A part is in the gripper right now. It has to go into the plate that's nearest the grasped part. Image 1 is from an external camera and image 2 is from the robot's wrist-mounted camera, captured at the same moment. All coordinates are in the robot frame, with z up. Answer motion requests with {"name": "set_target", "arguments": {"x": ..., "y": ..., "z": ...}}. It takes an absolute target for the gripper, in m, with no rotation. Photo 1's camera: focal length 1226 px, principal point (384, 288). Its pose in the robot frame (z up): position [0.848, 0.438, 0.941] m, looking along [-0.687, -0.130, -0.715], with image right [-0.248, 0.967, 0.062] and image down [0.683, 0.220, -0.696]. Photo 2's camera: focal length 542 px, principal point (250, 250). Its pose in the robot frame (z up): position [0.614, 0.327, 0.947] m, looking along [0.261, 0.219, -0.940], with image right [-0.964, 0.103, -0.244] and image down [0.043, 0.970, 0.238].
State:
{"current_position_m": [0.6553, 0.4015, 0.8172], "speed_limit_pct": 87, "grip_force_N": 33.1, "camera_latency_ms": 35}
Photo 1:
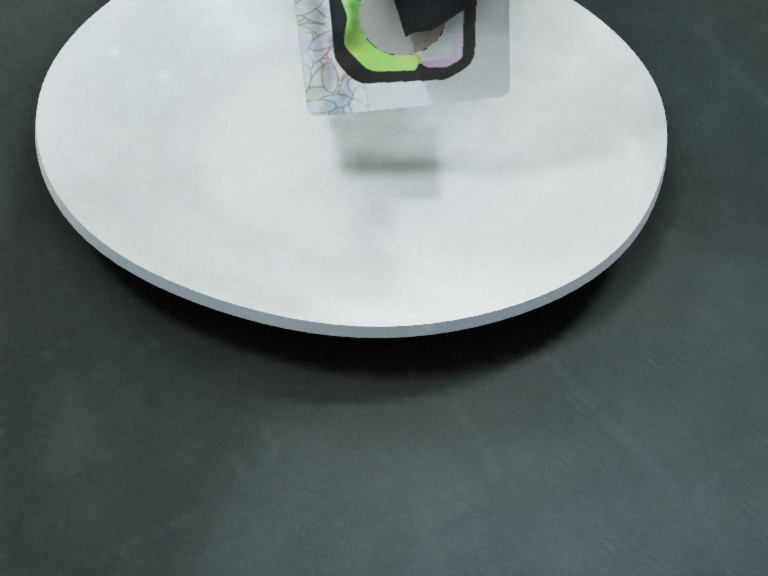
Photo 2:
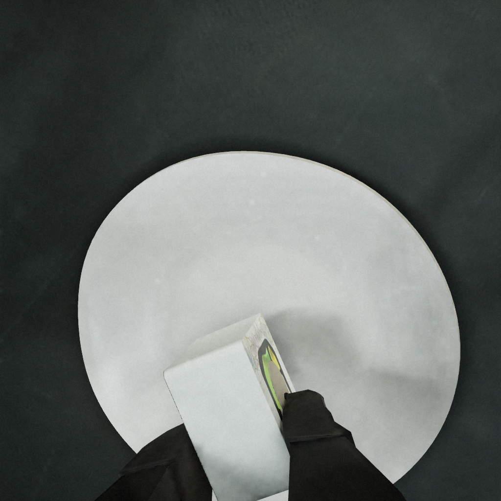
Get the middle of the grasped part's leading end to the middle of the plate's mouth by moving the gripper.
{"name": "set_target", "arguments": {"x": 0.6567, "y": 0.3929, "z": 0.8119}}
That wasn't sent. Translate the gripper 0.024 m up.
{"name": "set_target", "arguments": {"x": 0.6553, "y": 0.4015, "z": 0.8412}}
